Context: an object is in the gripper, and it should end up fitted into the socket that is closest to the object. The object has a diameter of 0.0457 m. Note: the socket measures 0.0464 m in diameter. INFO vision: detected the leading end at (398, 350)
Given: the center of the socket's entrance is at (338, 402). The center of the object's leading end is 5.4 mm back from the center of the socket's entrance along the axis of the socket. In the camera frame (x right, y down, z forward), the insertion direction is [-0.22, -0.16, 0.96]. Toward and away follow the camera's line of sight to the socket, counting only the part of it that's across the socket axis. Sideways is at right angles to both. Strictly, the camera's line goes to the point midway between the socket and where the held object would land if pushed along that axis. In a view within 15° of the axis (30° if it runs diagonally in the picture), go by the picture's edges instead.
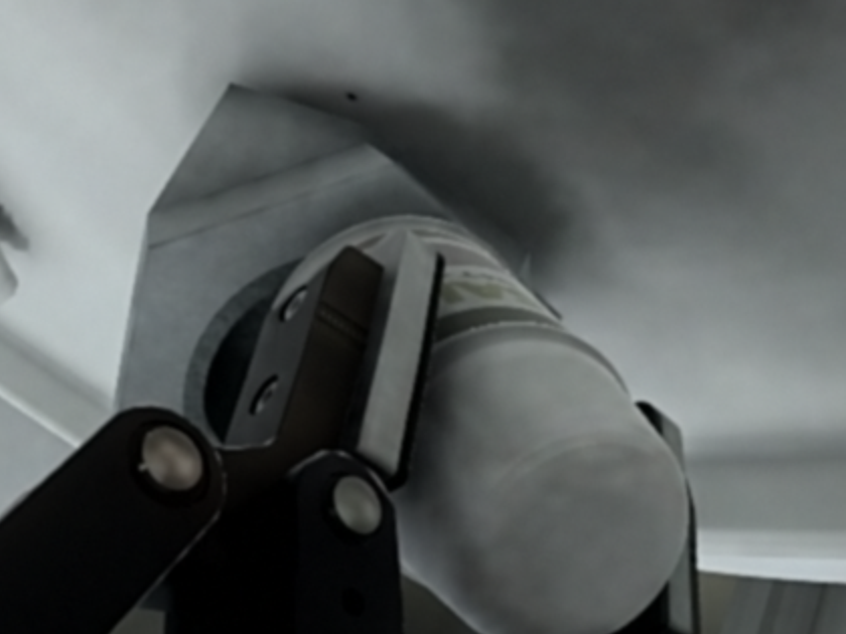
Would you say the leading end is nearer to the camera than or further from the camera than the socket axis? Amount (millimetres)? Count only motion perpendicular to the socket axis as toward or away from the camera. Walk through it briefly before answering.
Leading end at (398, 350), socket at (338, 402)
Gap along the axis ≈ 5.4 mm
Pushed straight in, it lands at (391, 340)
Its miss has a component of 27.7 px nearer to the camera
Scale that way ≈ 5.35 px/mm
Offset = 27.7 / 5.35 = 5.2 mm
=> nearer, 5.2 mm
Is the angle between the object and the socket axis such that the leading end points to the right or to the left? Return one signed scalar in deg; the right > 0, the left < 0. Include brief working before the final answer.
Leading end at (398, 350)
50 mm back along its center line: (512, 474)
If it were straight, that would be at (493, 482)
The difference has a component of 20.6 px to the right
At about 8.16 px/mm, that's 20.6 / 8.16 = 2.5 mm
Its tail end leans asin(2.5 / 50) = 3° that way, so its leading end points to the left
=> -3
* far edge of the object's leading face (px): (457, 454)
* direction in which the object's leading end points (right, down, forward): [-0.27, -0.14, 0.95]
